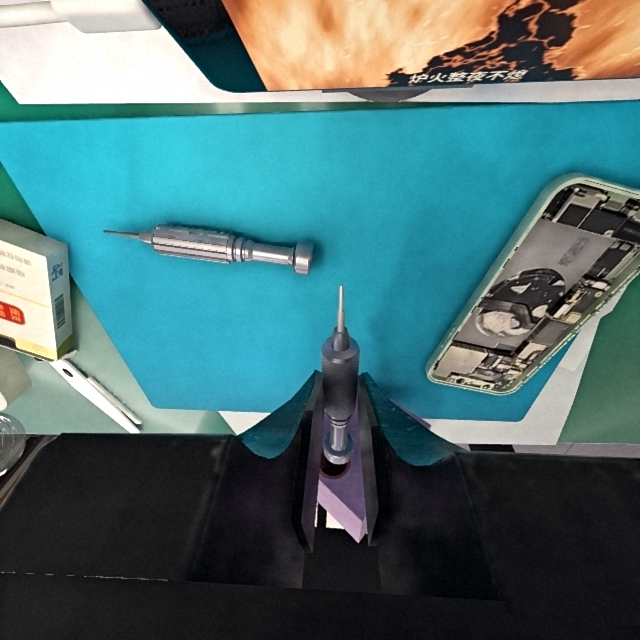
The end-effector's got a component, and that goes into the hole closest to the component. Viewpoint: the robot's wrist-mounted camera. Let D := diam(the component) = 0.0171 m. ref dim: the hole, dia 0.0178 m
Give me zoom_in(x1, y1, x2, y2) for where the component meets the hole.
zoom_in(280, 370, 430, 520)
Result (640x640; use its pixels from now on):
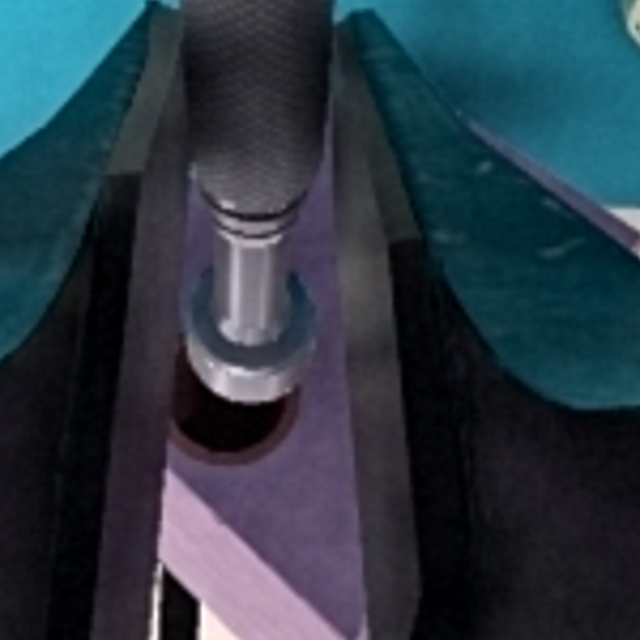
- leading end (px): (250, 342)
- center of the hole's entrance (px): (226, 389)
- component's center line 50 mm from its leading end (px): (254, 116)
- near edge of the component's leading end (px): (250, 406)
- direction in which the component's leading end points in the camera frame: [0.03, 0.77, 0.63]
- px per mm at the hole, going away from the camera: 6.8
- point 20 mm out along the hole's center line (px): (225, 319)
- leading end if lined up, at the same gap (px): (225, 327)
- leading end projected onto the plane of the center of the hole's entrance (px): (249, 404)
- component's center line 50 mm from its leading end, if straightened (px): (254, 117)

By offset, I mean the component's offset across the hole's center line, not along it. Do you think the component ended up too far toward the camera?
Yes

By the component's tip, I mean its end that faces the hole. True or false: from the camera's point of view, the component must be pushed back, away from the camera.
True
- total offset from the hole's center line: 4 mm
